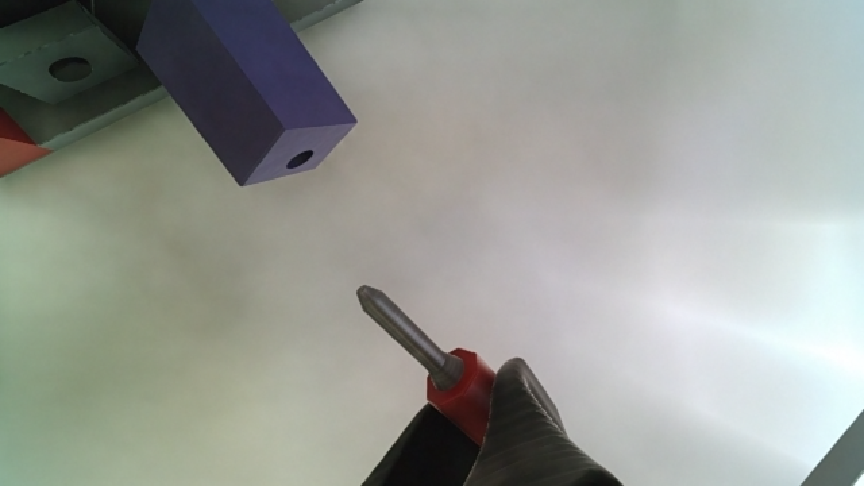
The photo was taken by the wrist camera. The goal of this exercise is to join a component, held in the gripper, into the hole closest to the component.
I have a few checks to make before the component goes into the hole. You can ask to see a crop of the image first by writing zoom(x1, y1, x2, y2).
zoom(170, 50, 490, 370)
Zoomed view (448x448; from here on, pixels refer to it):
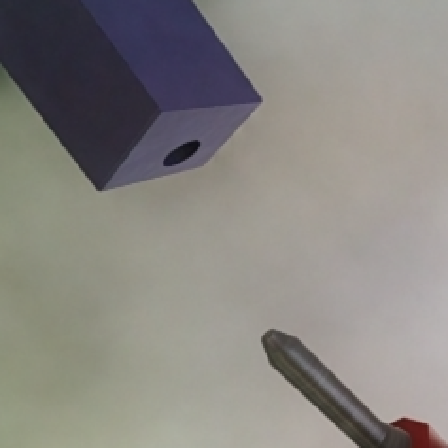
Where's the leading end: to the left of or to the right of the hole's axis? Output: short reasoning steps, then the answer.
Leading end at x=266, y=334, hole at x=182, y=153
Gap along the axis ≈ 31.7 mm
Pushed straight in, it lands at x=141, y=167
Its miss has a component of 40.9 px to the left
Scale that way ≈ 6.51 px/mm
Offset = 40.9 / 6.51 = 6.3 mm
Answer: left
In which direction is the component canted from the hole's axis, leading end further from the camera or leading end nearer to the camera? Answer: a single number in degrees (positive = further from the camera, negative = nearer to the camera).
-16
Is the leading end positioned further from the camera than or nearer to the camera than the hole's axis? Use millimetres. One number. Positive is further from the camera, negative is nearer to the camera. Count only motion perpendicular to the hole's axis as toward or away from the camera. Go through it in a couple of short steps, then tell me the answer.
Leading end at x=266, y=334, hole at x=182, y=153
Gap along the axis ≈ 31.7 mm
Pushed straight in, it lands at x=141, y=167
Its miss has a component of 9.5 px nearer to the camera
Scale that way ≈ 2.26 px/mm
Offset = 9.5 / 2.26 = 4.2 mm
Answer: -4.2
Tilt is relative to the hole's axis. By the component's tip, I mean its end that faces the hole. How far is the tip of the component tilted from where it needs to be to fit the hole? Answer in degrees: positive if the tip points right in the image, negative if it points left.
-8°
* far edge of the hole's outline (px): x=185, y=159
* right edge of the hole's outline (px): x=200, y=142
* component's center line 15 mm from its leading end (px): x=327, y=392
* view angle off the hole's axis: 71°
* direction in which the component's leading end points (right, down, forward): [-0.61, -0.71, -0.37]
